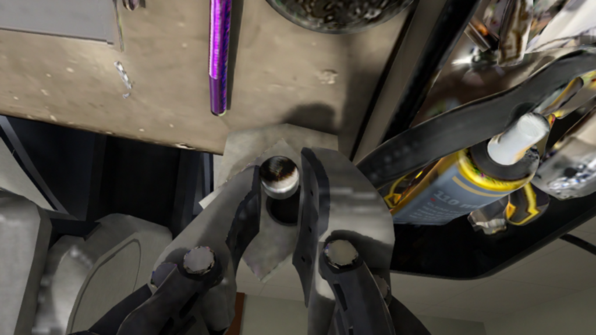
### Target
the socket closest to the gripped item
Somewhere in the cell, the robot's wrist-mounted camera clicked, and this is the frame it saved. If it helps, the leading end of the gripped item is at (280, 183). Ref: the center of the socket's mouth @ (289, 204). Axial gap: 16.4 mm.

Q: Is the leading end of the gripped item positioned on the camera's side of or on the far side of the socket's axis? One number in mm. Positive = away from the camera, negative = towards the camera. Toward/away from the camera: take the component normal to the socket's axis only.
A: 5.1
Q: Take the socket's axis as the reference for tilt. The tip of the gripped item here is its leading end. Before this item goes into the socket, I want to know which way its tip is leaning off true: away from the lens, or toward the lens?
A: Away from the lens
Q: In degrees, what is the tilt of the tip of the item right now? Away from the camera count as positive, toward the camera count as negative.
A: +4°
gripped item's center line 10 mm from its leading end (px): (279, 176)
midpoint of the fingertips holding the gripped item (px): (279, 173)
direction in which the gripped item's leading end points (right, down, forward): [-0.03, 0.28, 0.96]
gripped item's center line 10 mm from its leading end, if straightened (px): (278, 175)
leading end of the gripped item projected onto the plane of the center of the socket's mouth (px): (282, 194)
